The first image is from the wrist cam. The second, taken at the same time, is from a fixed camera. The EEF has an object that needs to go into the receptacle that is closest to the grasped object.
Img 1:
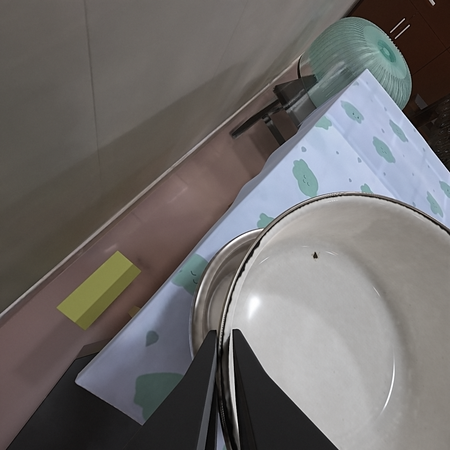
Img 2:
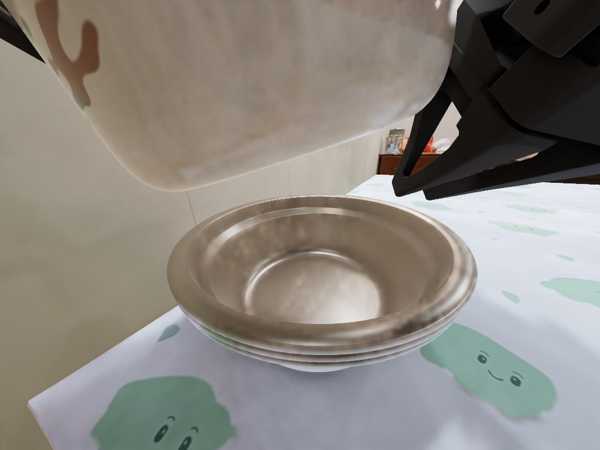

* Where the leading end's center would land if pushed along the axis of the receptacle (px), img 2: [294, 229]
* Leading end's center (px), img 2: [289, 154]
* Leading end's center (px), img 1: [314, 337]
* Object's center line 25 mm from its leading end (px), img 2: [275, 106]
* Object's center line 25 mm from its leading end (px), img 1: [335, 342]
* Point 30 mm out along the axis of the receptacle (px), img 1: [308, 323]
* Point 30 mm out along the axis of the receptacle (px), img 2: [311, 183]
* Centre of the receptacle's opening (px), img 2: [311, 224]
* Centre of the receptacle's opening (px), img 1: [285, 320]
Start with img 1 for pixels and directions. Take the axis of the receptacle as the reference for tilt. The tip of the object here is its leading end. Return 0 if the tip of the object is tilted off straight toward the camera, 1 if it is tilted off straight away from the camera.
1
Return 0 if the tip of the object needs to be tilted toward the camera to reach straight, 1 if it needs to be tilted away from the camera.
0
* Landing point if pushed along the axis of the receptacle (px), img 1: [273, 329]
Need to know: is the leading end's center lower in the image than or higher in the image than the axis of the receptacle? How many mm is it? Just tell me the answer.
9.3 mm lower
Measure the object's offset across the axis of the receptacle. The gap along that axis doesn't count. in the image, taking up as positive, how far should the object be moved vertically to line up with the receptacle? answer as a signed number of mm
+9.3 mm
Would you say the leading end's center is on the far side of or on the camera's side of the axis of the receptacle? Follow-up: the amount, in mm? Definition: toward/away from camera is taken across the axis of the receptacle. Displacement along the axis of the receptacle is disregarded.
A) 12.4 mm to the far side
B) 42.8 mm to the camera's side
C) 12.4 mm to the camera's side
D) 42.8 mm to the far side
C
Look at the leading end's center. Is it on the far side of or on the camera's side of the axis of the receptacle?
Camera's side
